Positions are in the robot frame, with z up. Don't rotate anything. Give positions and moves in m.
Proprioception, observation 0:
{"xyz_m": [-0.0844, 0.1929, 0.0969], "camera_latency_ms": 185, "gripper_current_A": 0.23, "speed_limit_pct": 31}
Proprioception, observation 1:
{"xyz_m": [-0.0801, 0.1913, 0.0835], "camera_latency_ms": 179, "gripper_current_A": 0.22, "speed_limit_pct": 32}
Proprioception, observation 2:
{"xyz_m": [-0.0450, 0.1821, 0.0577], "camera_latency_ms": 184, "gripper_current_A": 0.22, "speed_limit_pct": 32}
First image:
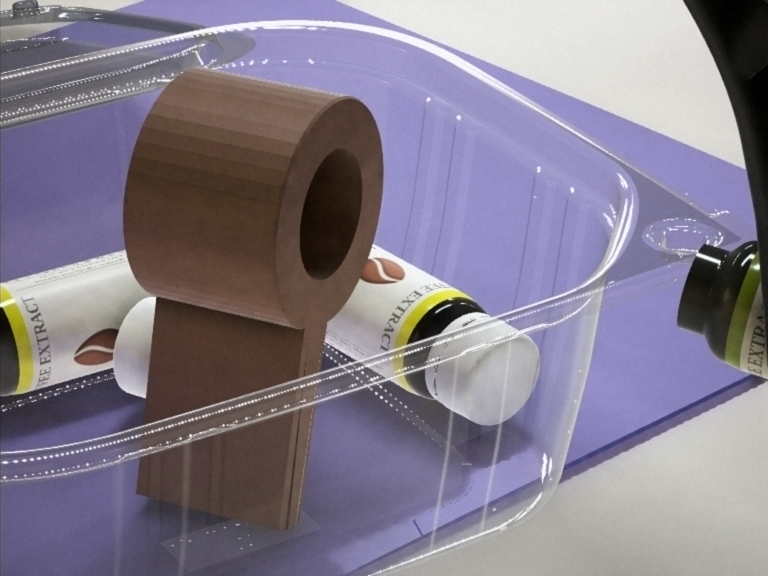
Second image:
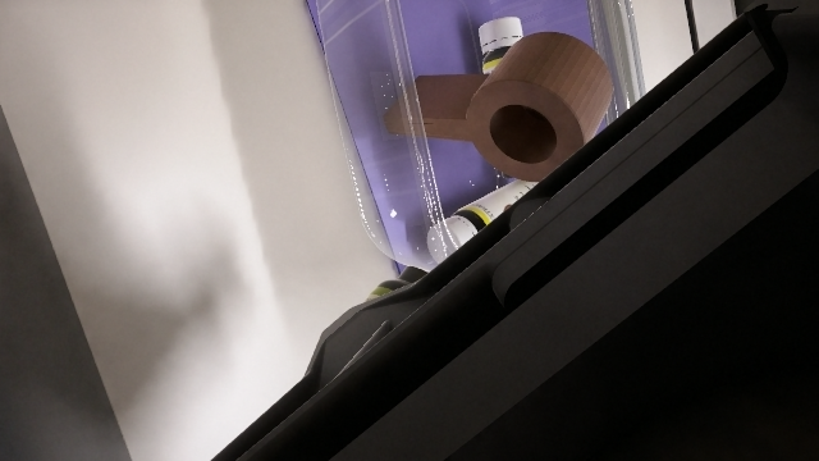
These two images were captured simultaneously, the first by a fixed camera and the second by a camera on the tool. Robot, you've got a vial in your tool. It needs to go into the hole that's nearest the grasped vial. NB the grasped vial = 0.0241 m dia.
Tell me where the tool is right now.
[-0.0450, 0.1821, 0.0577]
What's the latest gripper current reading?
0.22 A
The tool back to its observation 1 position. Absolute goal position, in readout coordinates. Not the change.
[-0.0801, 0.1913, 0.0835]
